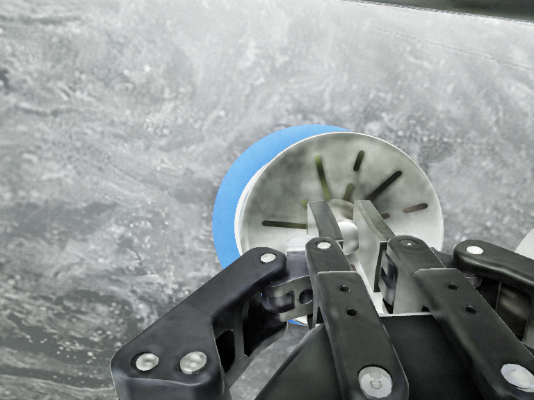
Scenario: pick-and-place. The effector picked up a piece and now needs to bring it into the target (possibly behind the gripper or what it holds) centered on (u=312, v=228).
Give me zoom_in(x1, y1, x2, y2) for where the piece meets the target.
zoom_in(180, 30, 490, 340)
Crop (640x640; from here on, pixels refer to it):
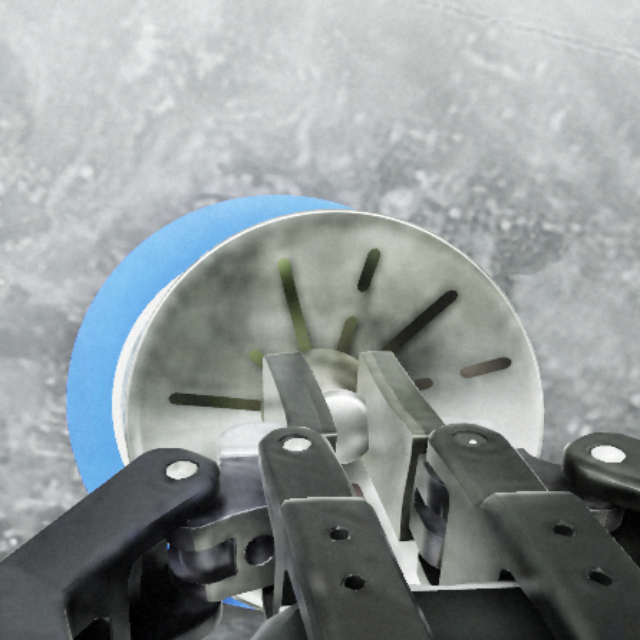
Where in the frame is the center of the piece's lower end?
(319,407)
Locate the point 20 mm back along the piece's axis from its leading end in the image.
(334,420)
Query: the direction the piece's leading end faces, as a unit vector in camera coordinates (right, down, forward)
[0.02, -0.06, 1.00]
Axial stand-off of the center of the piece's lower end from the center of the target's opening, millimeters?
Unclear from nearly end-on: roughly 0 to 20 mm. A look from the side would help.
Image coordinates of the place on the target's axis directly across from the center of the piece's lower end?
(273,424)
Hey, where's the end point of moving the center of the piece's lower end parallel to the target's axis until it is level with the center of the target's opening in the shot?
(315,394)
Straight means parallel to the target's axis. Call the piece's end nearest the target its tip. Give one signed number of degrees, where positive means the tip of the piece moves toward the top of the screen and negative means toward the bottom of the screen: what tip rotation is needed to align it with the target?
3.8
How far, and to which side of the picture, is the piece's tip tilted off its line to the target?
5.0° to the left
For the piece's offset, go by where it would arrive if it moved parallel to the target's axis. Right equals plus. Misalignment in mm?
10.1 mm
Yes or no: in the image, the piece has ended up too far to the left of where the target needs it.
No
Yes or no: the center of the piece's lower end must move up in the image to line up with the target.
No
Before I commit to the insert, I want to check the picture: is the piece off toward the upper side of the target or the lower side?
It's off toward the upper side in the picture.
